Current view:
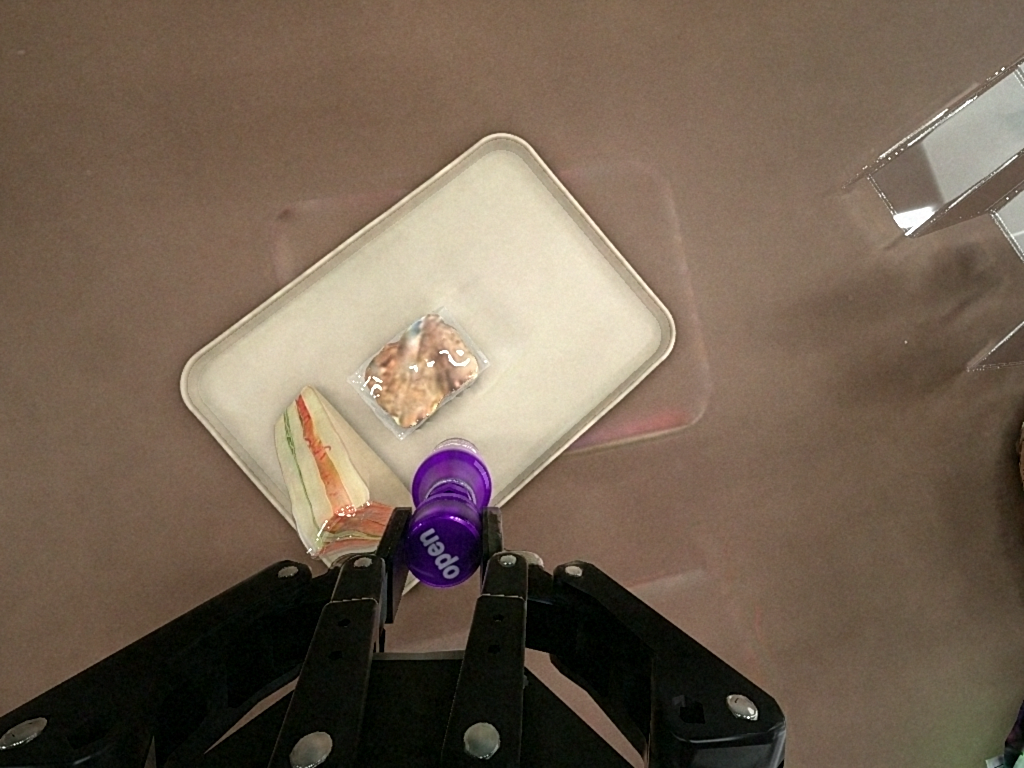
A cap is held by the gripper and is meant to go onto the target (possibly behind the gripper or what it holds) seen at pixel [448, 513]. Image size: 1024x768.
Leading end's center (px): (447, 528)
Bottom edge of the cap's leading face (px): (447, 564)
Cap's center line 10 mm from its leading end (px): (445, 541)
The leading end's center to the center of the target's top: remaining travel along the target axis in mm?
Hard to tell from nearly end-on: about 22 to 44 mm. A side view would help.
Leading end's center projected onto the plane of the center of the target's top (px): (450, 509)
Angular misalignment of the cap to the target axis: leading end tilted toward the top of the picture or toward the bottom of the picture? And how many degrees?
11 deg up
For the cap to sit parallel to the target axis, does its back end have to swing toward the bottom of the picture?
No
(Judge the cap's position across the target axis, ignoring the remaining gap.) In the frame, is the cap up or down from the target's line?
It's up from the line in the frame.
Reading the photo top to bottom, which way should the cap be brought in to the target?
Toward the bottom
